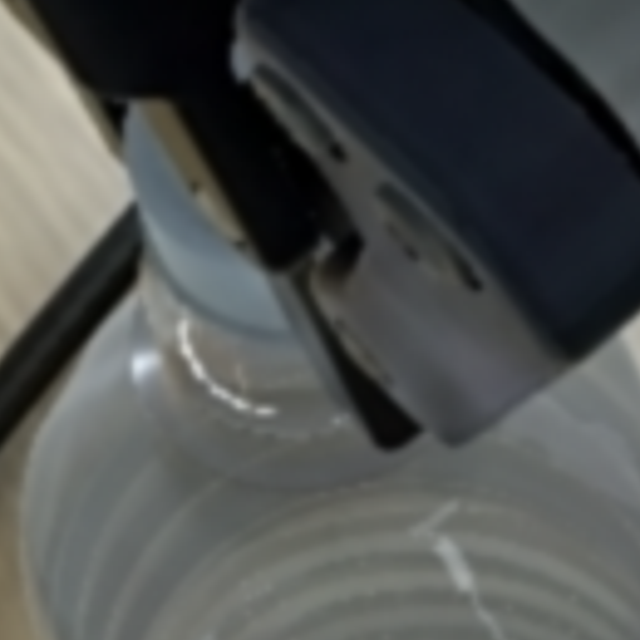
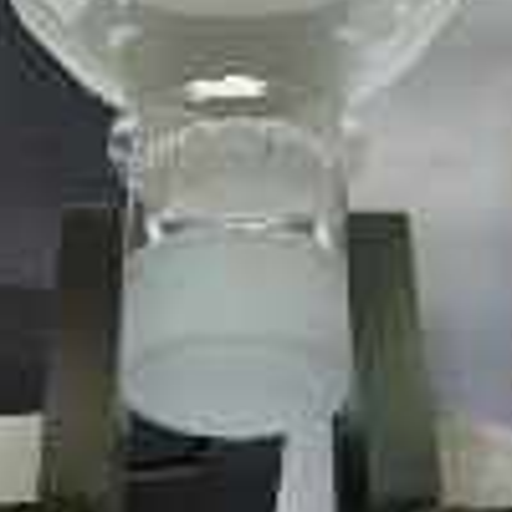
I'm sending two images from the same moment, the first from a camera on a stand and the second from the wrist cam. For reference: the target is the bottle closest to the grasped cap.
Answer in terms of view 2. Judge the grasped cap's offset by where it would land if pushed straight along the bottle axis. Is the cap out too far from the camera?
Yes
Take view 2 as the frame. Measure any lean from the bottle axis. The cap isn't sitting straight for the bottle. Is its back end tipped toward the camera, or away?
Toward
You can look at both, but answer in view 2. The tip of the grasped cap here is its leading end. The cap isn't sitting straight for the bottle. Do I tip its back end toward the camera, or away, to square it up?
Away
